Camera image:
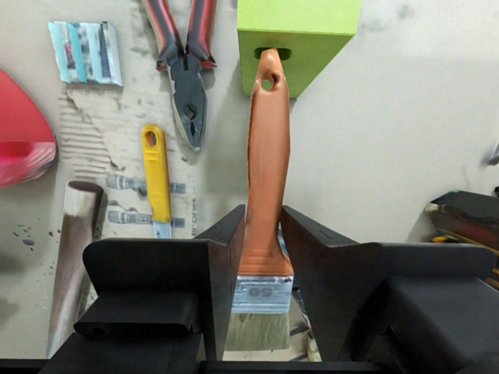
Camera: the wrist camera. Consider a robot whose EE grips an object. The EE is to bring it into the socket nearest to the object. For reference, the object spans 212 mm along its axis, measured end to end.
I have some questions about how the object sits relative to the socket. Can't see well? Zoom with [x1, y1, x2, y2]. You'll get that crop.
[160, 10, 360, 210]
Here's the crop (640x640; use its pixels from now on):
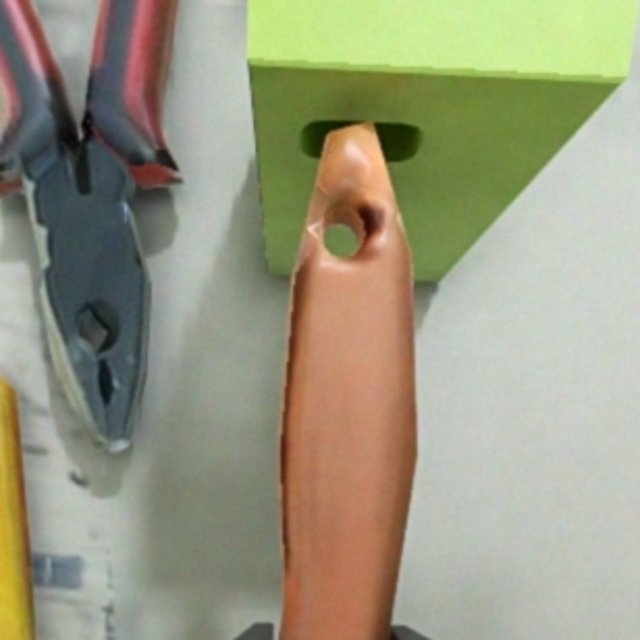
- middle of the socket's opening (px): x=360, y=142
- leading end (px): x=359, y=126
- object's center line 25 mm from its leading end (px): x=349, y=286
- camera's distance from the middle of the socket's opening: 12.7 cm
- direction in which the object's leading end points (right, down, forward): [0.04, -0.98, -0.21]
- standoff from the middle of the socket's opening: 0.34 cm
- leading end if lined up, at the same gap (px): x=359, y=163
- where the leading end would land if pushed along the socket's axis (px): x=360, y=103
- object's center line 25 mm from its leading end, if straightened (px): x=349, y=287
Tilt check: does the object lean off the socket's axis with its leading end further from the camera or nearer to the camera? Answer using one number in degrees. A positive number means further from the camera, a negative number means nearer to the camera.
1
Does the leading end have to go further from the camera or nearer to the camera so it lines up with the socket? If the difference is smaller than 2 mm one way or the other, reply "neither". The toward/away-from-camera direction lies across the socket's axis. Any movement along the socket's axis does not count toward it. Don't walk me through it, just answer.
further
